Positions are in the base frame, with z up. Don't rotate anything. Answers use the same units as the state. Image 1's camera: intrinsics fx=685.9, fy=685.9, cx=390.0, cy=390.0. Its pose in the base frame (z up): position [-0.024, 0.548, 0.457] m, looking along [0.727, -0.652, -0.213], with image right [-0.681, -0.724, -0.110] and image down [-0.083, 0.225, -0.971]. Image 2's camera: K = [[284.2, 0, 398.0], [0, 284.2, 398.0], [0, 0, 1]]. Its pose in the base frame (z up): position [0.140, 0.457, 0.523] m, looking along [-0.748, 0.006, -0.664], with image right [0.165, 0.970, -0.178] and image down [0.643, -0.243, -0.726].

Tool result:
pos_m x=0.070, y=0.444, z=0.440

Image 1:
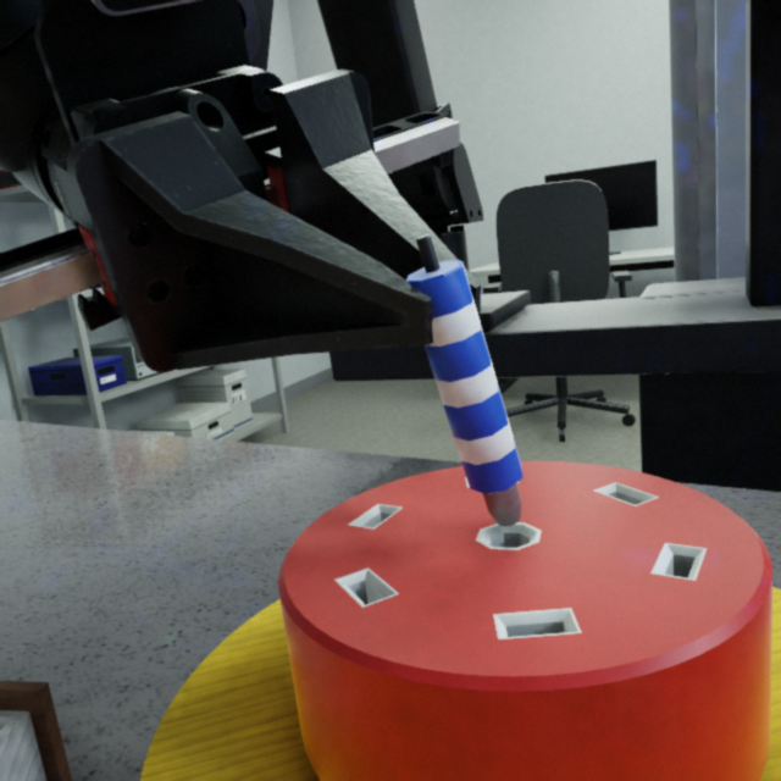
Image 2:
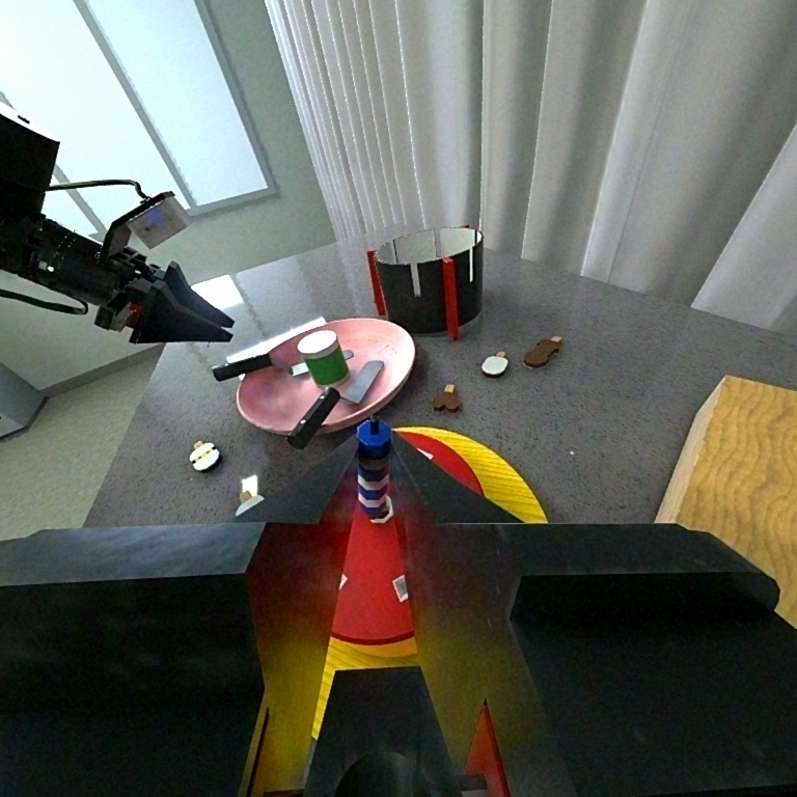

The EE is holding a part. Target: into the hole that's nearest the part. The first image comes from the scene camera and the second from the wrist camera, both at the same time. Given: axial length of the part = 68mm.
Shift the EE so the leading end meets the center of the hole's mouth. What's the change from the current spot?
x=-0.003, y=0.004, z=-0.002
